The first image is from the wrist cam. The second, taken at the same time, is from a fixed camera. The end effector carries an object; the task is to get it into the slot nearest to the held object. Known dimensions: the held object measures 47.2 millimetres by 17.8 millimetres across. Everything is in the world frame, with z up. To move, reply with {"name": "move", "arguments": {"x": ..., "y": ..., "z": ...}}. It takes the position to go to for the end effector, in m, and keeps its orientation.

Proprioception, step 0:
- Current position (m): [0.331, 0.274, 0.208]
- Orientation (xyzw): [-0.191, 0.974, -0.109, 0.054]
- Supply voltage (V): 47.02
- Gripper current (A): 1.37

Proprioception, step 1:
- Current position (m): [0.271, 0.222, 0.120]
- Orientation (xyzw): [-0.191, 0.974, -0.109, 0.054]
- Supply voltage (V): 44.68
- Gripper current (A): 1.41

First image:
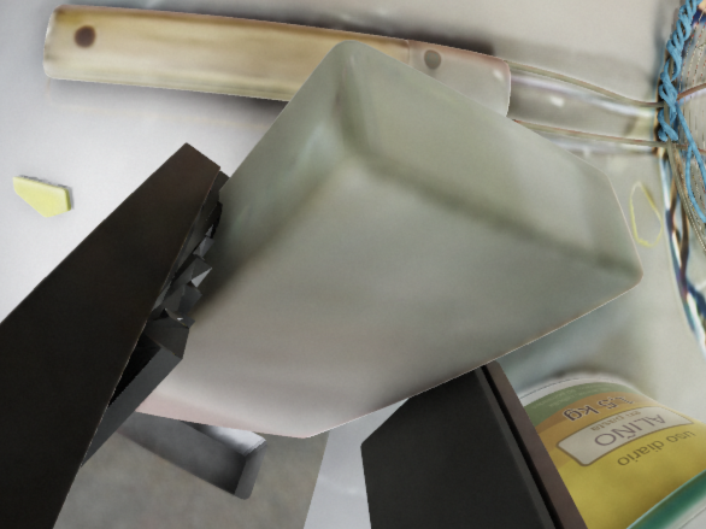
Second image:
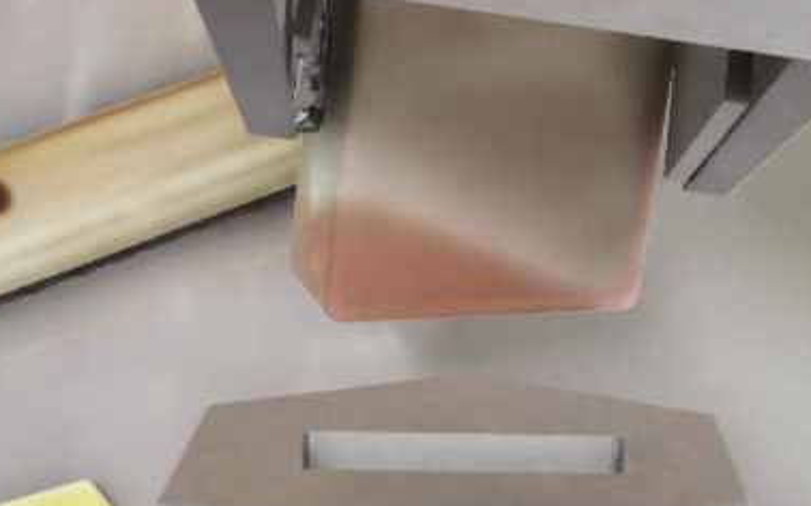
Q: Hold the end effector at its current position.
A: {"name": "move", "arguments": {"x": 0.271, "y": 0.222, "z": 0.120}}

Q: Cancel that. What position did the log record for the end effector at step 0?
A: [0.331, 0.274, 0.208]
